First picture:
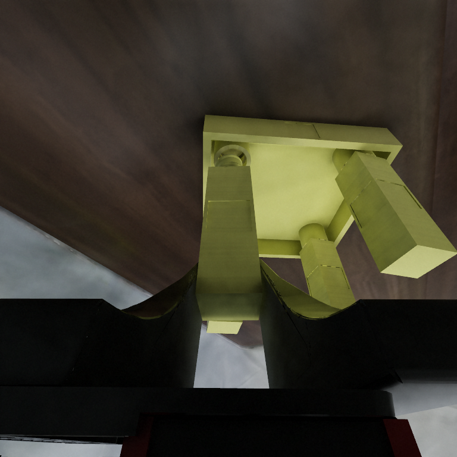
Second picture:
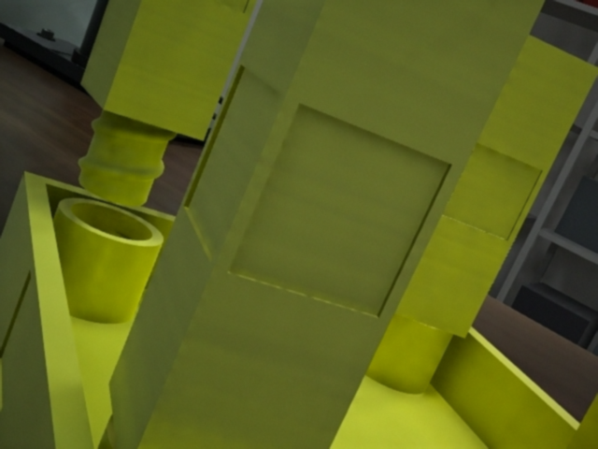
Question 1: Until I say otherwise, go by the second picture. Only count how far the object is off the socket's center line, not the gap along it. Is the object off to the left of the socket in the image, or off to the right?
It's off to the left.

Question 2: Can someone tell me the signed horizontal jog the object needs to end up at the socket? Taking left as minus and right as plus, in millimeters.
+3.0 mm

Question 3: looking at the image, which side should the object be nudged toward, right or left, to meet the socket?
right

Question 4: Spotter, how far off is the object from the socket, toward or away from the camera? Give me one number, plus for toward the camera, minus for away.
-1.9 mm

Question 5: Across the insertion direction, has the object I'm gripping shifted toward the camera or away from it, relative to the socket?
It has shifted away from the camera.

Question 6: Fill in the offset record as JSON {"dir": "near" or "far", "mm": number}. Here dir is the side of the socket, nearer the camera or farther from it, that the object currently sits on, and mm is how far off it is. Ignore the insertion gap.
{"dir": "far", "mm": 1.9}
